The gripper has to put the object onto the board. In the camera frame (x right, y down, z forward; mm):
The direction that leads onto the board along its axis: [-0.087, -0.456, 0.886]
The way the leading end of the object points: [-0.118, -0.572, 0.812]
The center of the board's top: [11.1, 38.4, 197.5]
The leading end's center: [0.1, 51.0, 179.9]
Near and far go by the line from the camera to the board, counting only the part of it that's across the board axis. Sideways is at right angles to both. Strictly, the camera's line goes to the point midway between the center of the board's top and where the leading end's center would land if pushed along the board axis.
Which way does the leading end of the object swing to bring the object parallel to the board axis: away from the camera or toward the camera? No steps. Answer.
away
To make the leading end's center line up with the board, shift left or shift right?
right
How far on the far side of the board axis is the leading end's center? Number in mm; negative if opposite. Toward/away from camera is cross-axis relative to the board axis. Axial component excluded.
1.3
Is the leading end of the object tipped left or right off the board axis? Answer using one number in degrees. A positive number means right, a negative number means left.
-1
